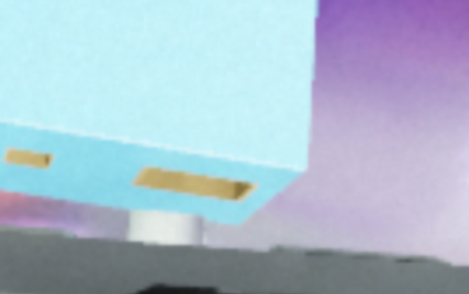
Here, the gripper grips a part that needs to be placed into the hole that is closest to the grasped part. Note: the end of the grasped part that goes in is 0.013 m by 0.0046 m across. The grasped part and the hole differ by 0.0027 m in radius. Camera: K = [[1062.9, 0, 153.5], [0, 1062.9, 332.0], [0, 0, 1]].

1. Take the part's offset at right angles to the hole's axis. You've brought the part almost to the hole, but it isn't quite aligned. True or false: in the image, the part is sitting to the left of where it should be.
True
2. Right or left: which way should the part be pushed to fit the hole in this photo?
It should be pushed to the right.
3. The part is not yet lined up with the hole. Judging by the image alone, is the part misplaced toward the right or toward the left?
Toward the left
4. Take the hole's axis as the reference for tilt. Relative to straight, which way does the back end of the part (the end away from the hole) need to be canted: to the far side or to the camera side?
Far side
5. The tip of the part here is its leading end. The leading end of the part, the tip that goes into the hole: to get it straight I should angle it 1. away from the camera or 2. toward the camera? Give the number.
2
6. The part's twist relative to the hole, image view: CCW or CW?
CCW
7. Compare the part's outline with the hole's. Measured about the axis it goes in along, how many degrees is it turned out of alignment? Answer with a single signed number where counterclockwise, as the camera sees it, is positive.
+12 degrees
